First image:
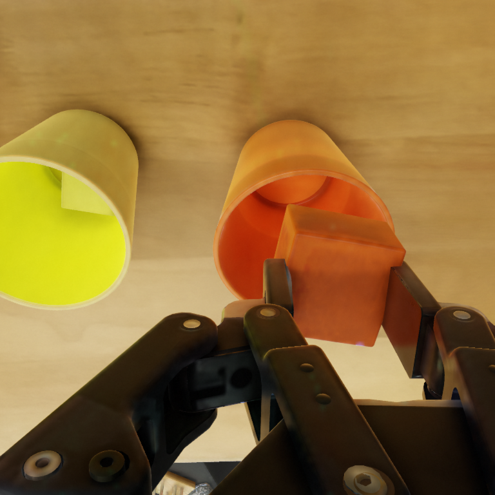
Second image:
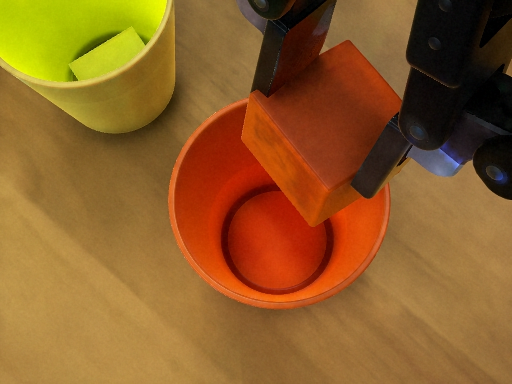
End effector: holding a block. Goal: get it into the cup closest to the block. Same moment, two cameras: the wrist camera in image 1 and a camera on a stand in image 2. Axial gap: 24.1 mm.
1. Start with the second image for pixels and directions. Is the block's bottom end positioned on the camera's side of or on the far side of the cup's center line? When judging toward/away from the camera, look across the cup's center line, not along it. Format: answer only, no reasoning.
far side
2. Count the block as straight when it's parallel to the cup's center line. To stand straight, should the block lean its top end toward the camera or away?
toward
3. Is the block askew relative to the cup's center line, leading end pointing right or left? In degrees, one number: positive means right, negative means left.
-7
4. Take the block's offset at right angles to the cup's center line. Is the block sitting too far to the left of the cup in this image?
No
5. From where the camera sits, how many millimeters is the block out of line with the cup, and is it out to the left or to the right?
11.7 mm, to the right
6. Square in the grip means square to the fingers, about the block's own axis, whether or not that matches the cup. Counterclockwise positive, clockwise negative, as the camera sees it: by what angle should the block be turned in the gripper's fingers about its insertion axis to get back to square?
10°
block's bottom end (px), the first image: (325, 257)
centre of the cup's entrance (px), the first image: (303, 251)
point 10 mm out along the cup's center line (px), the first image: (306, 265)
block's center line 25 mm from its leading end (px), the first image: (336, 288)
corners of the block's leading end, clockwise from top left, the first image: (286, 202), (388, 221), (360, 309), (265, 292)
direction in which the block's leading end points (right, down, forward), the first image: [0.00, -0.38, 0.93]
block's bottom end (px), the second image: (320, 155)
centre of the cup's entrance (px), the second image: (279, 196)
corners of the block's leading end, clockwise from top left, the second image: (239, 139), (328, 86), (400, 172), (311, 231)
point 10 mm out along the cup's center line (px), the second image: (279, 189)
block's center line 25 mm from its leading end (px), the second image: (338, 115)
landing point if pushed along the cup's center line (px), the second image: (315, 176)
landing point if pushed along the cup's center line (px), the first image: (317, 223)
